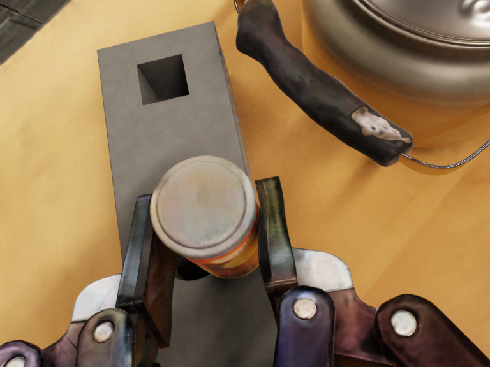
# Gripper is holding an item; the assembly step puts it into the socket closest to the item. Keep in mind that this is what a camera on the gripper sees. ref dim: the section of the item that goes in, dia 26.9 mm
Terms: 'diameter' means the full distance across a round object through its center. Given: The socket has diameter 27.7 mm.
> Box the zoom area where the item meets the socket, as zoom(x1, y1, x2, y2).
zoom(110, 70, 390, 350)
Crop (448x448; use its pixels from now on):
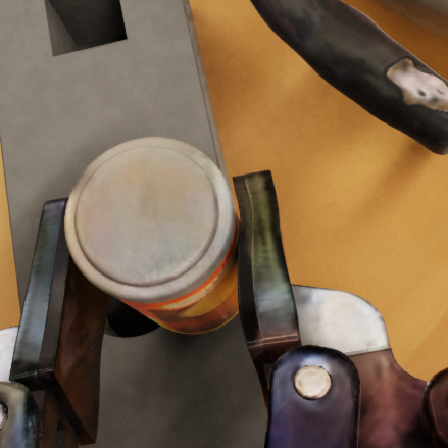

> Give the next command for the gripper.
Move the item 15.4 mm to the left. Then slide it straight in.
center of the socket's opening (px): (128, 275)
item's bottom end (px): (194, 273)
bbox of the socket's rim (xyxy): [68, 217, 188, 337]
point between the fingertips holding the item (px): (166, 218)
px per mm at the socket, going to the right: 4.3
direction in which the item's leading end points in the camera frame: [0.12, 0.31, 0.94]
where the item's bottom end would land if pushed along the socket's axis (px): (195, 275)
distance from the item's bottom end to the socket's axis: 15.4 mm
